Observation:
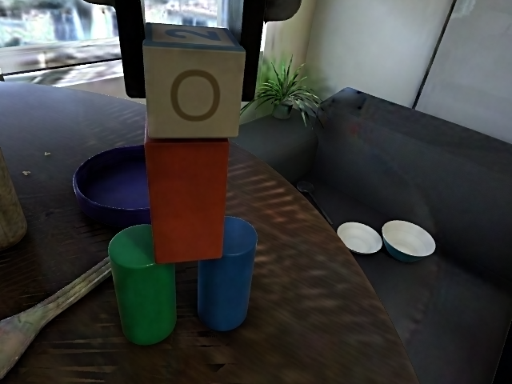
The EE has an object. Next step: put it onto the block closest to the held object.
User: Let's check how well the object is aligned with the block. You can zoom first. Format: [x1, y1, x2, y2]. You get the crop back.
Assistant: [120, 20, 310, 210]
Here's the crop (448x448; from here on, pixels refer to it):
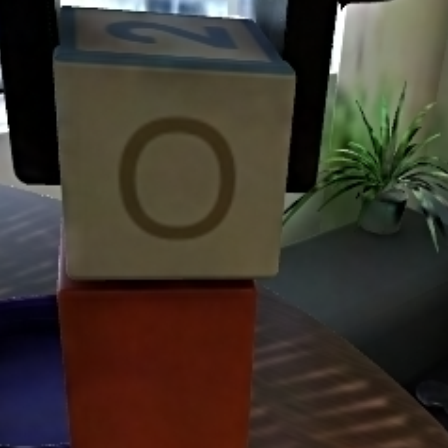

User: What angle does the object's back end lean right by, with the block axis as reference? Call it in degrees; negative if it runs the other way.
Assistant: 0.7

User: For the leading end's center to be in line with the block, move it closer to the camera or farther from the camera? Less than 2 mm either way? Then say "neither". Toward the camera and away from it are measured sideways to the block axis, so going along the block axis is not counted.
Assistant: neither
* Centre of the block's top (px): (154, 247)
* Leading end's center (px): (166, 238)
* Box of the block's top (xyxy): [55, 210, 259, 292]
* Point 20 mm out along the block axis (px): (152, 122)
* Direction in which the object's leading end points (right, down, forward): [-0.11, 0.81, 0.57]
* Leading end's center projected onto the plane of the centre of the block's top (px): (166, 250)
